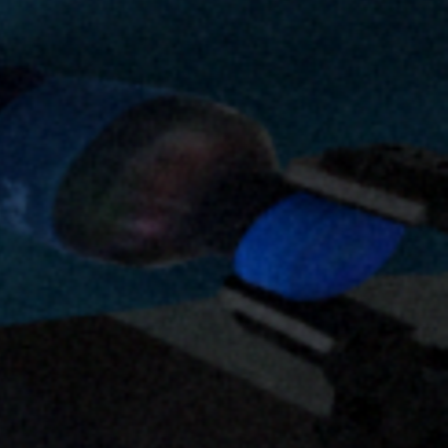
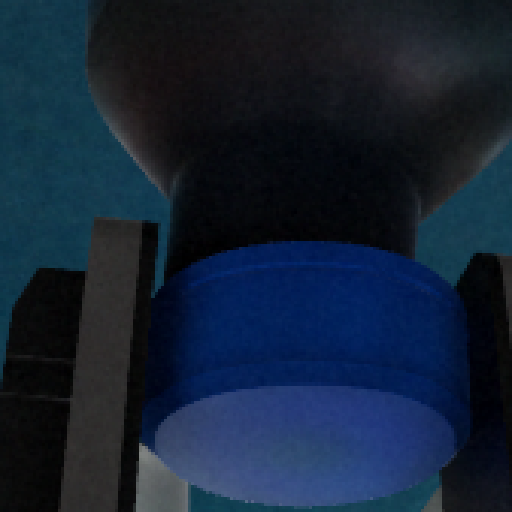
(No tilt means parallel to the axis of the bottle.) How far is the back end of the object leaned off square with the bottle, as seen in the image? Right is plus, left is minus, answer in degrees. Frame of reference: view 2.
5°
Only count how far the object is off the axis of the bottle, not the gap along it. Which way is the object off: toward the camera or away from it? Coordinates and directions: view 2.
Toward the camera, 2.0 mm.
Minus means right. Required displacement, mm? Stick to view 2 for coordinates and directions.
2.4 mm
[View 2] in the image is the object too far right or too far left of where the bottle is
too far right
